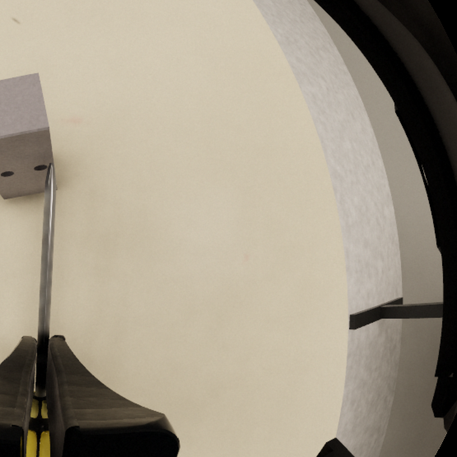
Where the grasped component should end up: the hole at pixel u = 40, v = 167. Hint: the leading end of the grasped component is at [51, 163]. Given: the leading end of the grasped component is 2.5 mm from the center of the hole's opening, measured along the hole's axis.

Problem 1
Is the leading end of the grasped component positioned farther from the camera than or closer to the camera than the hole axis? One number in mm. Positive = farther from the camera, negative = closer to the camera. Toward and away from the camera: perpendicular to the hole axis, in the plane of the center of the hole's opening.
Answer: -8.8
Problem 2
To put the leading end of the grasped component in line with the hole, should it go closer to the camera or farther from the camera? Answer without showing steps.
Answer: Farther
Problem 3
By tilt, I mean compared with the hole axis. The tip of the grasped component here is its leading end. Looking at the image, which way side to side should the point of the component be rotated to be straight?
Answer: Left
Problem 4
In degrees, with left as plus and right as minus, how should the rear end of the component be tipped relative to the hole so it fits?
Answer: -12°
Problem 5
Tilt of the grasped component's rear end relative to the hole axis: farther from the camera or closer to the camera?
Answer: Farther
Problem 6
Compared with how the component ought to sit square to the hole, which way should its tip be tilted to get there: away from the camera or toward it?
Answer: Away from the camera
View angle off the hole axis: 68 degrees
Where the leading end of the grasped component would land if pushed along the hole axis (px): [50, 157]
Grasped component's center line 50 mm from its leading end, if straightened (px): [74, 290]
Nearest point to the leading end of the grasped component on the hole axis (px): [41, 173]
